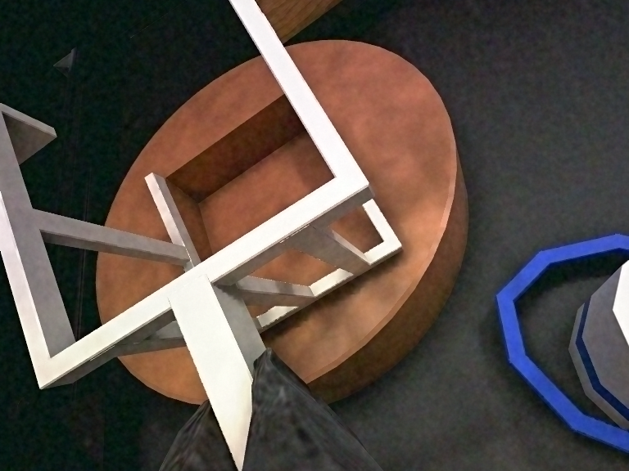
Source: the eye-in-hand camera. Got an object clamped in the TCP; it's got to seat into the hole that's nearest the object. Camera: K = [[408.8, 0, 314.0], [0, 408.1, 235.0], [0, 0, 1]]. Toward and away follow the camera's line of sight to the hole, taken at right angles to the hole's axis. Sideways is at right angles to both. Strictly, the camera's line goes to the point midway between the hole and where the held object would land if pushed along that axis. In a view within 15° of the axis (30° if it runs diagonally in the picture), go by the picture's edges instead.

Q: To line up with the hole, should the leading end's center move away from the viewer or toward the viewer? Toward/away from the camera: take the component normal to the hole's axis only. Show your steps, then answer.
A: Leading end at (266, 212), hole at (246, 189)
Gap along the axis ≈ 12.6 mm
Pushed straight in, it lands at (283, 228)
Its miss has a component of 53.8 px toward the viewer
Scale that way ≈ 1.8 px/mm
Offset = 53.8 / 1.8 = 29.9 mm
So: away
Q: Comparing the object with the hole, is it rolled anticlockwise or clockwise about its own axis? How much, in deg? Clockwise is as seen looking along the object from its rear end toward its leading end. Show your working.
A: Across its leading end, its midline runs from (190, 261) to (349, 160)
Matched to the hole, that would run from (190, 263) to (348, 158)
So it's rolled about 1° clockwise
So: 1 degree clockwise
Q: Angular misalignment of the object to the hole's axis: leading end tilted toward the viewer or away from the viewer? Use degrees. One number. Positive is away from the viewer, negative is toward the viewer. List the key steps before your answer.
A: If it were straight, the object would be seen about 44° from end-on
It's seen about 26° from end-on
Its rear end leans 44 - 26 = 18° toward the viewer, so its leading end points away from the viewer
So: 18
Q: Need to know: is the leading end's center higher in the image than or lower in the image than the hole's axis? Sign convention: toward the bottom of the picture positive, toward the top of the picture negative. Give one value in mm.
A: 1.1
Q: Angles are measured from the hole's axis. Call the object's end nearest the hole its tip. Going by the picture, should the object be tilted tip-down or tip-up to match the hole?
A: tip-down
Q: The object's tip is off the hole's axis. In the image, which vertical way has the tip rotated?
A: Up
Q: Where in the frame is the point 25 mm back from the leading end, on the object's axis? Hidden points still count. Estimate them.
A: (233, 193)
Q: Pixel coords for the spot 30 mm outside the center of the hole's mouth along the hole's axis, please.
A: (200, 146)
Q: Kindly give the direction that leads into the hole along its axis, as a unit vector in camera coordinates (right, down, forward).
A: [0.42, 0.43, 0.80]
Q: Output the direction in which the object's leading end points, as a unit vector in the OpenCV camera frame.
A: [0.28, 0.17, 0.94]
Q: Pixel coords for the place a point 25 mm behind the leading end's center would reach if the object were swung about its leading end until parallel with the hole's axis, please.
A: (224, 173)
